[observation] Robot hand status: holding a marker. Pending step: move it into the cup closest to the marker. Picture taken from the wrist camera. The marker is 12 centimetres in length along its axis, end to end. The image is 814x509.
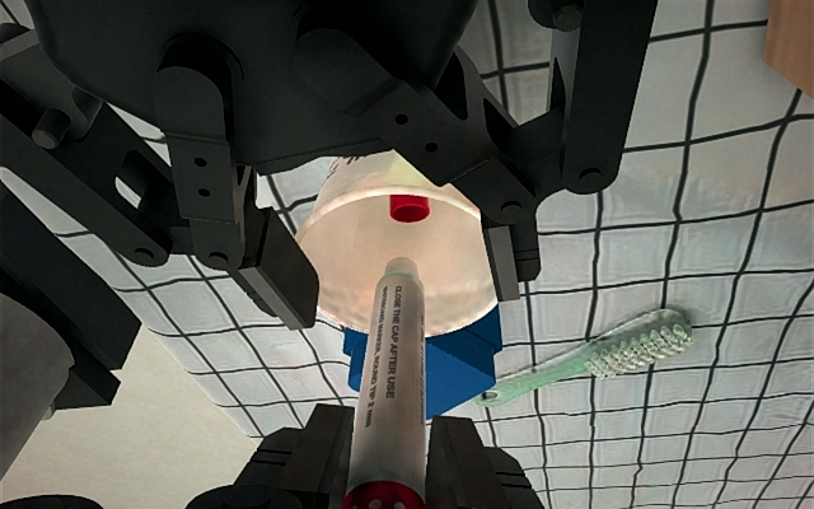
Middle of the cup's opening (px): (401, 274)
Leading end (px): (401, 271)
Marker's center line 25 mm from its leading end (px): (398, 310)
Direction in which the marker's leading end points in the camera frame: [0.03, -0.43, 0.90]
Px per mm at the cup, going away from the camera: 2.0
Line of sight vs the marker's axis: 27°
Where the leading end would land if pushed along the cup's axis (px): (401, 264)
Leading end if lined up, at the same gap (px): (400, 280)
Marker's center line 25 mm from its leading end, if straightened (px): (398, 333)

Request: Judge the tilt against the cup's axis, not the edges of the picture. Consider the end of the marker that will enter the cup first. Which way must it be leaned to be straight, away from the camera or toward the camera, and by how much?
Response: Toward the camera, 20°

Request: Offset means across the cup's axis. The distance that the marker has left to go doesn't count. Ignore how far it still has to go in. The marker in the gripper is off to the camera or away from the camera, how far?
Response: To the camera, 5 mm.

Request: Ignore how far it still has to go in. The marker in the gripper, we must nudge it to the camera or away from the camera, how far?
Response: Away from the camera, 5 mm.
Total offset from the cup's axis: 5 mm
